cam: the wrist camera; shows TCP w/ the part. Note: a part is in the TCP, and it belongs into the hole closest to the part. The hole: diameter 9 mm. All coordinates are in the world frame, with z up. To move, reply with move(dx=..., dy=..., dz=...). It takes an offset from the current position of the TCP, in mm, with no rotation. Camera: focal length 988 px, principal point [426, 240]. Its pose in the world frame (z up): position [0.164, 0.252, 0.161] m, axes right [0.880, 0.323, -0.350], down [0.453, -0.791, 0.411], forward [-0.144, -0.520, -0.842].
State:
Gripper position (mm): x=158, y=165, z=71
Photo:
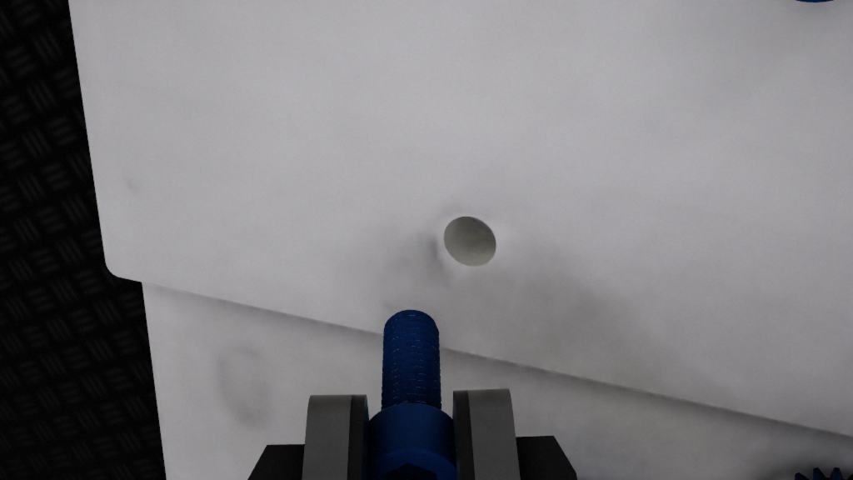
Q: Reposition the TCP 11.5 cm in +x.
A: move(dx=115, dy=0, dz=0)
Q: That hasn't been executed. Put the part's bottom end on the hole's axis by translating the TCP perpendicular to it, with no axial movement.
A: move(dx=-1, dy=1, dz=0)
